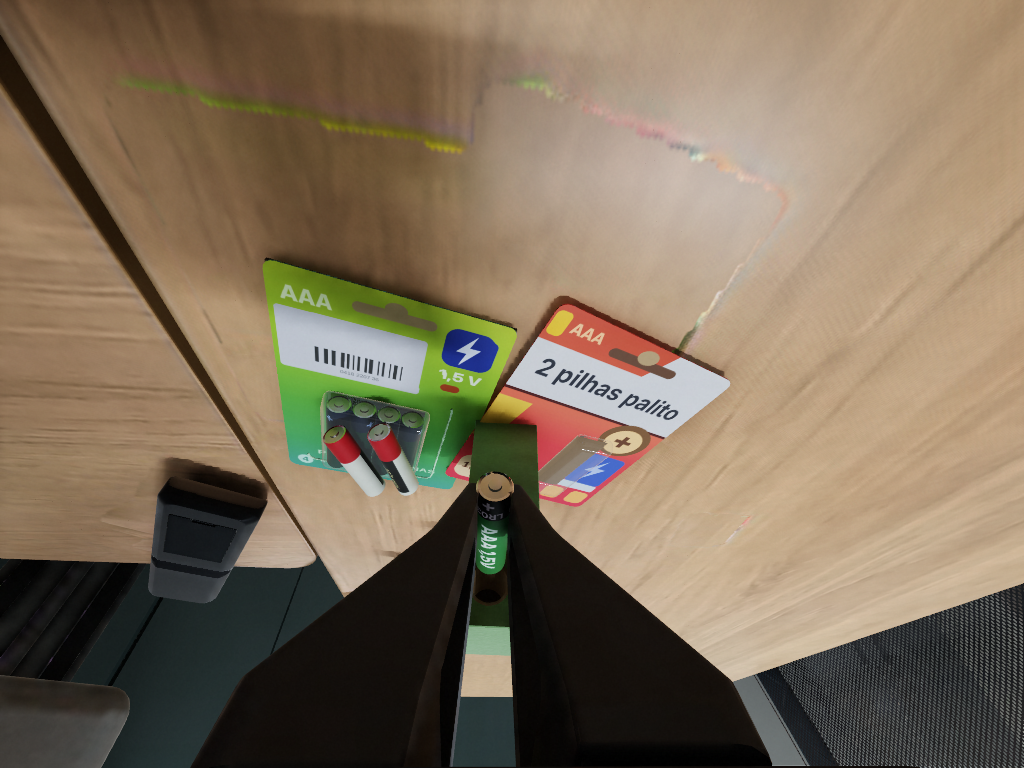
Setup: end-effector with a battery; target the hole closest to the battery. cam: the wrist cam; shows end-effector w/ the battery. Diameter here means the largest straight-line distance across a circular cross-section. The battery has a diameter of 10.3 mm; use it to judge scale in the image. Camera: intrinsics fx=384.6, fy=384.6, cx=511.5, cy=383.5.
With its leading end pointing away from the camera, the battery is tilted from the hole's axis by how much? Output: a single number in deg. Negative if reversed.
-3.8
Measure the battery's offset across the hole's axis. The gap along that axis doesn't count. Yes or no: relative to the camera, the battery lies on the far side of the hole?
Yes
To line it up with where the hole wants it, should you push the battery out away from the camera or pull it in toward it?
Pull in
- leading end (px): (490, 559)
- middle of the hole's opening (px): (489, 582)
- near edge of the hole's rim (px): (487, 602)
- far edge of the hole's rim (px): (491, 563)
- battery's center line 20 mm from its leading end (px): (492, 530)
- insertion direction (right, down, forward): [-0.07, 0.71, 0.70]
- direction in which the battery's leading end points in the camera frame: [-0.07, 0.76, 0.65]
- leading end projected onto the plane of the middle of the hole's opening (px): (490, 562)
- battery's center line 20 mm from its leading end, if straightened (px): (492, 534)
